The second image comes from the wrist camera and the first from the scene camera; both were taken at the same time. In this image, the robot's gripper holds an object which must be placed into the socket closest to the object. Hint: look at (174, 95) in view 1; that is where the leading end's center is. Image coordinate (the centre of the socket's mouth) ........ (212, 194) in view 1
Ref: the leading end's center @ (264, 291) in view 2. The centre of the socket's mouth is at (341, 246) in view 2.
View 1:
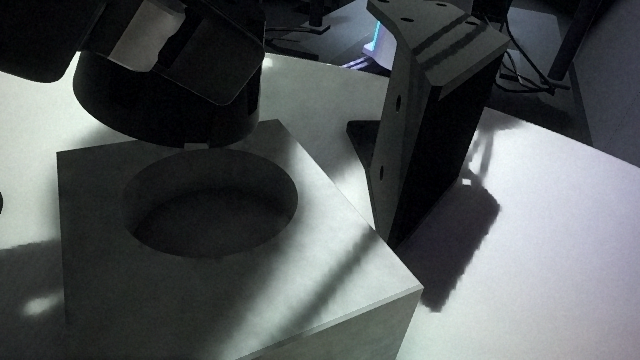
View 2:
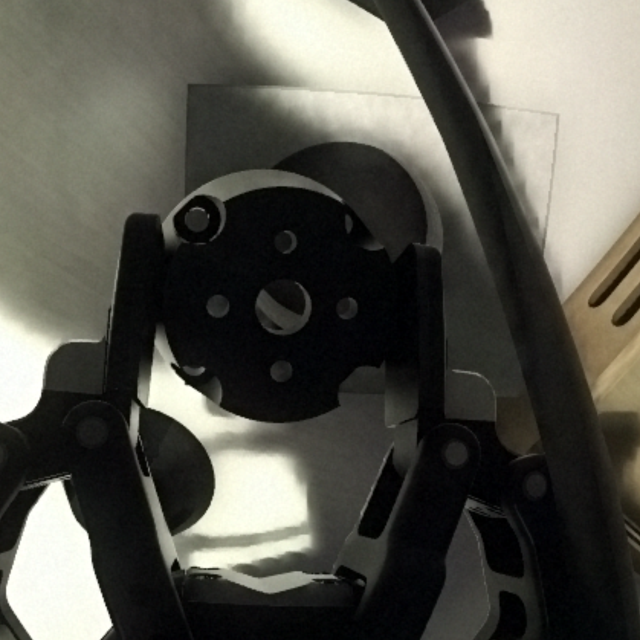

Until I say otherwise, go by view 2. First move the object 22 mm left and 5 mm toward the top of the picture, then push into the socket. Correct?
Not yet. That move goes the wrong way. Swing the object's back end 8 degrees left and 12 degrees toward the bottom of the picture, pivoting on its leading end. Shift the object 22 mm right and 5 mm toward the top of the picture. Then slide it straight in.
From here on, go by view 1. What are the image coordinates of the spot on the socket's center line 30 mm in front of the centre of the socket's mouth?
(208, 123)
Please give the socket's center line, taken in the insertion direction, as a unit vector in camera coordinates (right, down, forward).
[-0.11, 0.80, 0.59]
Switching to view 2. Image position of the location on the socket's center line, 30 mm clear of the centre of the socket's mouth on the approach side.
(351, 272)
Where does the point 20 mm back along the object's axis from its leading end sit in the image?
(273, 298)
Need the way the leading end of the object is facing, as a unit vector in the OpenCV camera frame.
[-0.13, -0.09, 0.99]
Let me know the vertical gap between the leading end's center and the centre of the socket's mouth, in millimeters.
30 mm
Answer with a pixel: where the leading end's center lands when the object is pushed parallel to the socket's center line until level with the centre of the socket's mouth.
(267, 262)
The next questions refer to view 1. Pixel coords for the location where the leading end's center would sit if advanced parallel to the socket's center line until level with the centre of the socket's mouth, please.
(182, 165)
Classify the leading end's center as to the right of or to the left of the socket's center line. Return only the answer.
left
